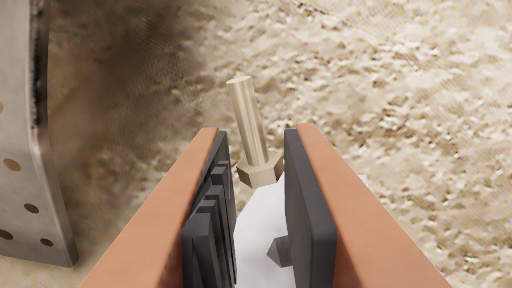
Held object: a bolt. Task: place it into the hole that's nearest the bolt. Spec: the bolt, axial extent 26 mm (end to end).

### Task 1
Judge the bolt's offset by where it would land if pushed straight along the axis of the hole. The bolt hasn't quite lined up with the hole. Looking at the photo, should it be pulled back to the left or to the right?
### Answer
It should be pulled back to the right.

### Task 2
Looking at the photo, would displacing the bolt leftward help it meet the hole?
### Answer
No

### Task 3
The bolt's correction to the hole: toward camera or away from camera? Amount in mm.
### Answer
Away from camera, 3.2 mm.

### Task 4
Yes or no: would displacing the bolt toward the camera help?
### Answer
No

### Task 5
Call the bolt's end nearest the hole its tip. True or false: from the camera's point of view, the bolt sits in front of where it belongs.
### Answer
True
